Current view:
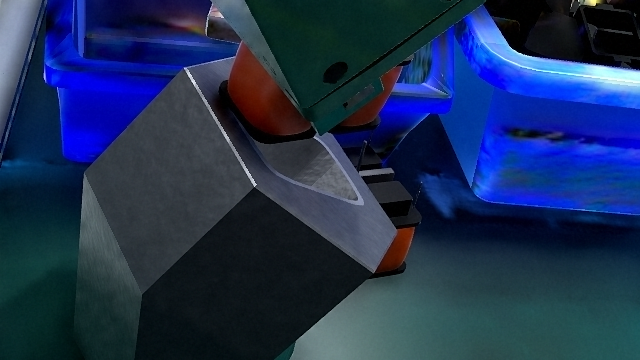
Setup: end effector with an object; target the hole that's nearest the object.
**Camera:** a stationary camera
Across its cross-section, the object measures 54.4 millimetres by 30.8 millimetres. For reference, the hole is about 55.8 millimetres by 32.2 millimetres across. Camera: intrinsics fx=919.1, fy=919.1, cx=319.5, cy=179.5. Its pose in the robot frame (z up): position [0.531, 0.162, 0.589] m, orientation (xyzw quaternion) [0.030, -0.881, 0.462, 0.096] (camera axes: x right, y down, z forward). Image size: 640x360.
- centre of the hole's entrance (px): (299, 155)
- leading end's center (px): (300, 107)
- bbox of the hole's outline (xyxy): [236, 106, 358, 200]
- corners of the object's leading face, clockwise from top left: (212, 85), (337, 74), (384, 128), (257, 146)
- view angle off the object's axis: 57°
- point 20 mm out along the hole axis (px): (341, 115)
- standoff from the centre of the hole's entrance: 12.4 mm
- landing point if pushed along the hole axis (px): (275, 132)
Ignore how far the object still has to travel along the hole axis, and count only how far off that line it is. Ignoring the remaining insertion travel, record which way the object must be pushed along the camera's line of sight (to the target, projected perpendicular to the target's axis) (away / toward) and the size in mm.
Away, 2.2 mm
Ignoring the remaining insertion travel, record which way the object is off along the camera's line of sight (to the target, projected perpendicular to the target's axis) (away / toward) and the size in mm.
Toward, 2.2 mm
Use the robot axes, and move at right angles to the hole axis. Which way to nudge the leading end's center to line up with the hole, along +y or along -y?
+y
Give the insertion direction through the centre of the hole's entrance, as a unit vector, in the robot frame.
[0.55, 0.10, -0.83]
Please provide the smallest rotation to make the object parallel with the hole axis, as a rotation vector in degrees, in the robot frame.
[10, -24, 4]
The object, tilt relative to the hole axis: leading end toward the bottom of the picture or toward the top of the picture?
down
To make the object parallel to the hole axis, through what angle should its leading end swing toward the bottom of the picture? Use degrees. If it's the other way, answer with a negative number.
-18
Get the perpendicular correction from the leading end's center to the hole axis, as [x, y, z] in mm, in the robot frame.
[-9.5, 2.4, -6.0]
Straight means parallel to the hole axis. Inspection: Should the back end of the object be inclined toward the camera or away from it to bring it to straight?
The back end should be inclined 20° away from the camera.
